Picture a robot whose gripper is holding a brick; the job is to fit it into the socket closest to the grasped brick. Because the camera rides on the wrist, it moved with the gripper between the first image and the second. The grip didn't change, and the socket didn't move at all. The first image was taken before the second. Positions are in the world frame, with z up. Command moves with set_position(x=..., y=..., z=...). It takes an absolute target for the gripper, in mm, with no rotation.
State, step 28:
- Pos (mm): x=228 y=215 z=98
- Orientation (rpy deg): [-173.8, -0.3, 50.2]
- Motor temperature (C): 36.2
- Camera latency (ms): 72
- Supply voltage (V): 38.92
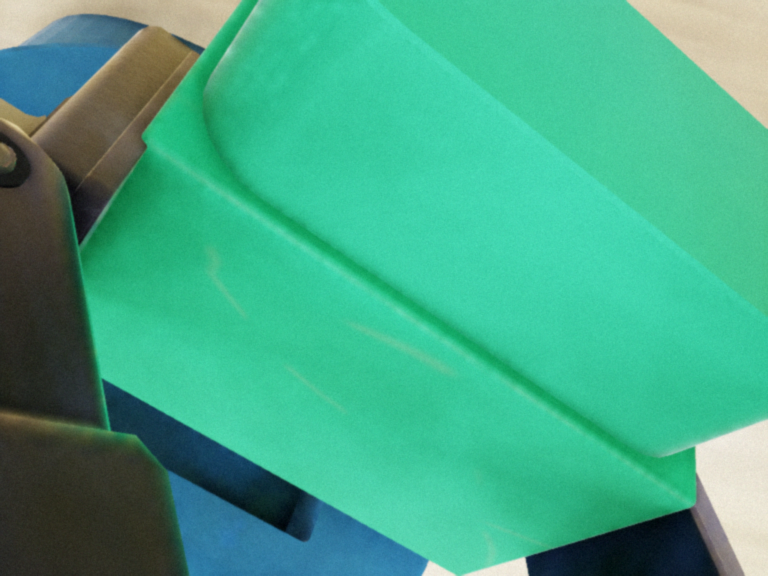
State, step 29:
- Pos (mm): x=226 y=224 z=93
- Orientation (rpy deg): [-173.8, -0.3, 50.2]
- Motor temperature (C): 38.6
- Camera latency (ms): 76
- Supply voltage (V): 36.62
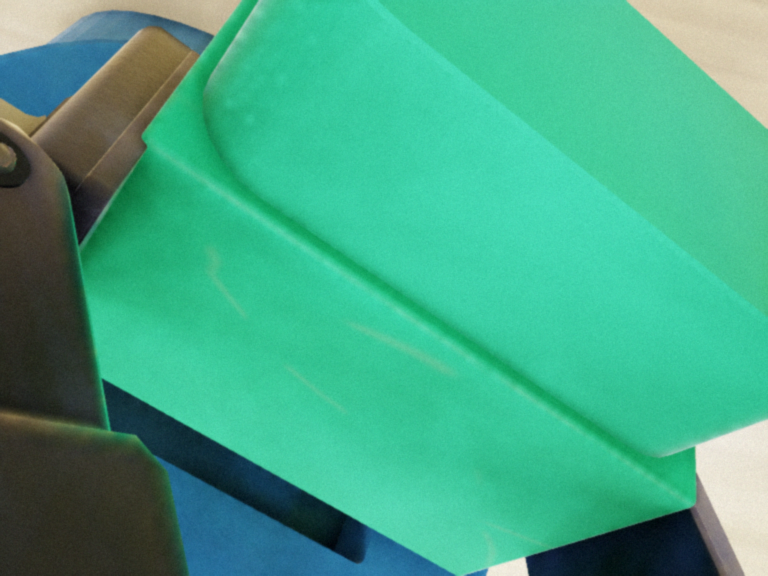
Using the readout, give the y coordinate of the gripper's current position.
224 mm
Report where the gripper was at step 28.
x=228 y=215 z=98
